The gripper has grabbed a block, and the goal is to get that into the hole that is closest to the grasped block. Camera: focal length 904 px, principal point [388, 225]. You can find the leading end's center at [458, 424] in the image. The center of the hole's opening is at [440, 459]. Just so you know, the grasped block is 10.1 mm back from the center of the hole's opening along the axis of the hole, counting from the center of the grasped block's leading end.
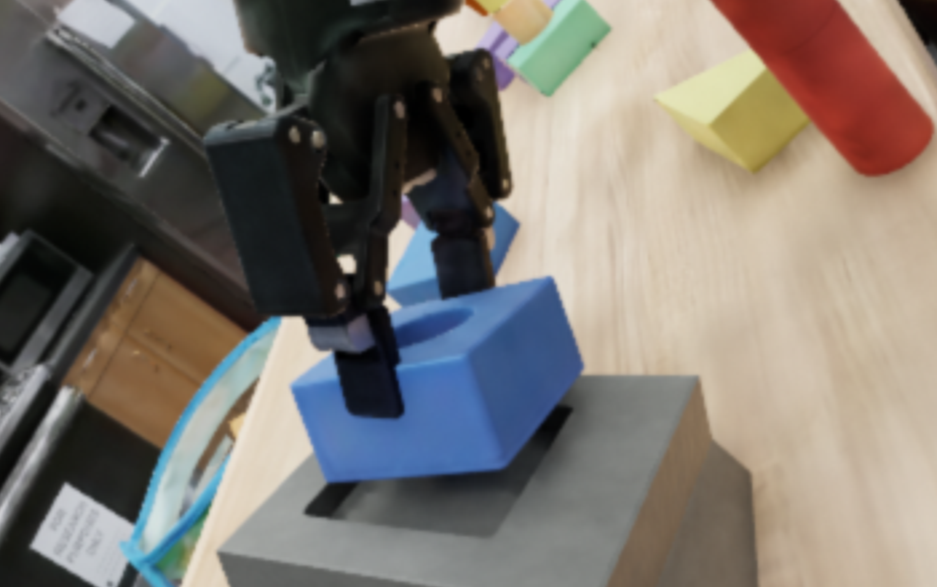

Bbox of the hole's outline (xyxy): [297, 400, 576, 539]
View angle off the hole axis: 60°
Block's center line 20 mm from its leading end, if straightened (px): [444, 375]
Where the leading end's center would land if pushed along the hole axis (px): [465, 448]
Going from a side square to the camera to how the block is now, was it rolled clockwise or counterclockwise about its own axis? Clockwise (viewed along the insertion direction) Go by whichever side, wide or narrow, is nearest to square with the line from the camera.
Clockwise
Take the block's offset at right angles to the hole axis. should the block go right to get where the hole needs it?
no
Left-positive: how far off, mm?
-9.8 mm
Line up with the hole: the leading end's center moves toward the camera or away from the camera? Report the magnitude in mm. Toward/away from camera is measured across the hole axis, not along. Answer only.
Toward, 2.3 mm
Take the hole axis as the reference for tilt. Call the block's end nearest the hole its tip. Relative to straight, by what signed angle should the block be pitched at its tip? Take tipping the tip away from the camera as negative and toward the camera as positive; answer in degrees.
-9°
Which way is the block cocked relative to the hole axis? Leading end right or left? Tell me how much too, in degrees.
Right, 4°
